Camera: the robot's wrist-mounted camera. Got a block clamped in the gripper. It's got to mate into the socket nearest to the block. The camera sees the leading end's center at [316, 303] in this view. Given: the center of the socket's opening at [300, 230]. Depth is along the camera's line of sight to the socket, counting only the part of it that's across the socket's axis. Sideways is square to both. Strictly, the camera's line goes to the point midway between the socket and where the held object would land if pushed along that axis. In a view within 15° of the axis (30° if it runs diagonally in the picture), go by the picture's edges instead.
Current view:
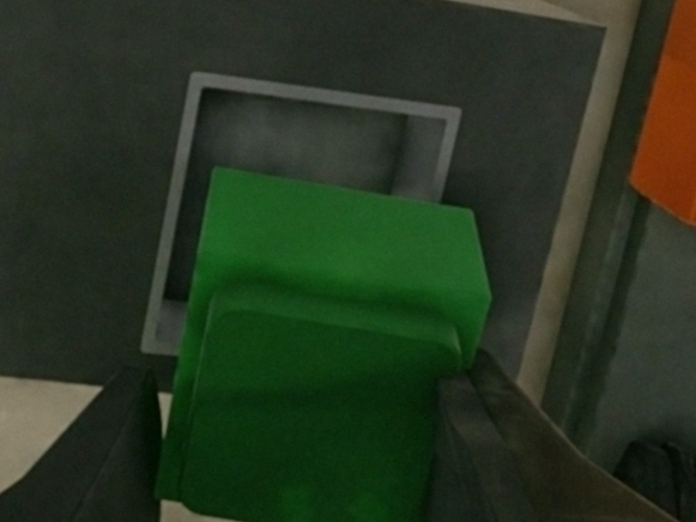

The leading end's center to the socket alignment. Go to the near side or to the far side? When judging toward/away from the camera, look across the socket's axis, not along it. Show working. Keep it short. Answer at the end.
Leading end at [316, 303], socket at [300, 230]
Gap along the axis ≈ 8.2 mm
Pushed straight in, it lands at [301, 278]
Its miss has a component of 41.0 px to the far side
Scale that way ≈ 7.53 px/mm
Offset = 41.0 / 7.53 = 5.4 mm
So: near side
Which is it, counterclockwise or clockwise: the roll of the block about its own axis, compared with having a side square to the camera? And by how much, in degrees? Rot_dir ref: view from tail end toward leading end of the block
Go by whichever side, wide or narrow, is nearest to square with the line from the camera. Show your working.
Across its leading end, its midline runs from [192, 282] to [439, 324]
Square to the camera, that would run from [190, 305] to [442, 301]
So it's rolled about 12° clockwise
So: 12° clockwise
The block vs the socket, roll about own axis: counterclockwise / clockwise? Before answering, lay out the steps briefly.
Across its leading end, its midline runs from [192, 282] to [439, 324]
Matched to the socket, that would run from [192, 279] to [438, 327]
So it's rolled about 2° counterclockwise
So: counterclockwise
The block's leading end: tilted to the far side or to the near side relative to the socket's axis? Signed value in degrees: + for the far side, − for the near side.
-3
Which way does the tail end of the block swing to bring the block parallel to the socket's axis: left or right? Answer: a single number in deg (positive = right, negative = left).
15
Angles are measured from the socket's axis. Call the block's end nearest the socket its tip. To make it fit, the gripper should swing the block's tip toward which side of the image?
Left
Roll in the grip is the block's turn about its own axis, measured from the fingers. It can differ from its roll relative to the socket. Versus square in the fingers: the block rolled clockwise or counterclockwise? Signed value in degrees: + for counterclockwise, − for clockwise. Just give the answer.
-13
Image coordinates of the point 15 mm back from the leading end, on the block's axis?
[317, 378]
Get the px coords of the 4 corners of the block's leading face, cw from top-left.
[214, 161], [472, 206], [408, 432], [171, 392]
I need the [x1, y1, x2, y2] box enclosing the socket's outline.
[153, 82, 447, 367]
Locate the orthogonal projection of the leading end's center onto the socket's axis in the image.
[314, 253]
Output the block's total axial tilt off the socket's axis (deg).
15
